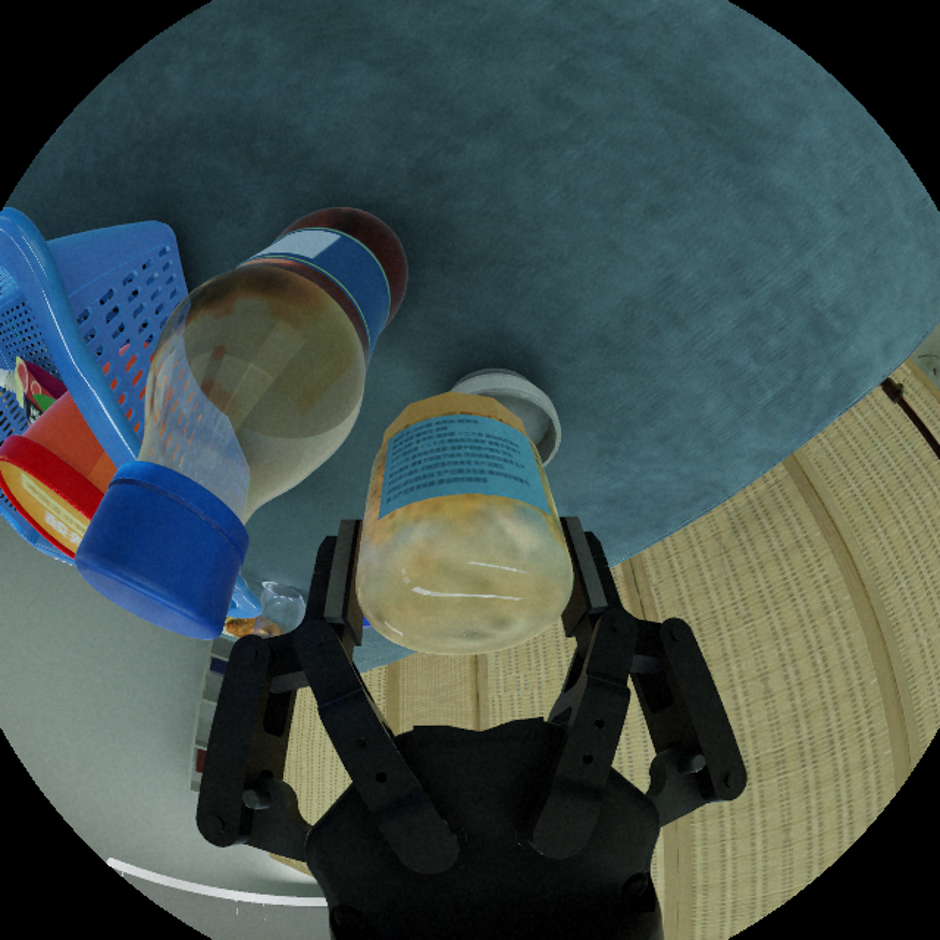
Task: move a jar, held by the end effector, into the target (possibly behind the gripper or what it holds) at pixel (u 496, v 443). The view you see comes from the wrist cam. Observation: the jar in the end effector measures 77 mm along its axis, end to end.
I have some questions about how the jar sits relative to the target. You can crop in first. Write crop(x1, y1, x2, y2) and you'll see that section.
crop(180, 200, 710, 730)
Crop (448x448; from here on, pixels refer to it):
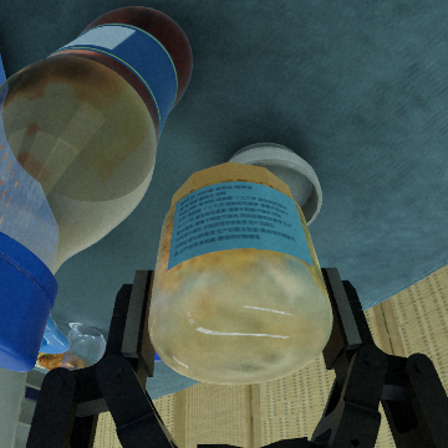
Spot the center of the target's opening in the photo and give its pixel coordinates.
[267, 205]
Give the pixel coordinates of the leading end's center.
[233, 216]
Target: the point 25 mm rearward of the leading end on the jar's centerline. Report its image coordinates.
[235, 253]
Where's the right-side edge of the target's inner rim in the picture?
[318, 203]
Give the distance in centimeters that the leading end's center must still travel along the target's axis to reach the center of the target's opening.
3.2 cm
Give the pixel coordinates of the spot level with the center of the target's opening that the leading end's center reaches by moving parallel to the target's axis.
[233, 175]
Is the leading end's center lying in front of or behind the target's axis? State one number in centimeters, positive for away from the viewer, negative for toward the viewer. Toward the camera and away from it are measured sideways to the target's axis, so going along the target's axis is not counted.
-2.5
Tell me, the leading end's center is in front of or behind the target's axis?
in front
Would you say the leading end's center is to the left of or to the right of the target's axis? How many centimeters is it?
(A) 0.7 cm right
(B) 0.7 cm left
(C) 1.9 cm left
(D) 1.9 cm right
C
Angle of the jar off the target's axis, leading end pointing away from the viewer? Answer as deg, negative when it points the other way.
+5
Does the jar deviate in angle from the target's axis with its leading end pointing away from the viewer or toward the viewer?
away
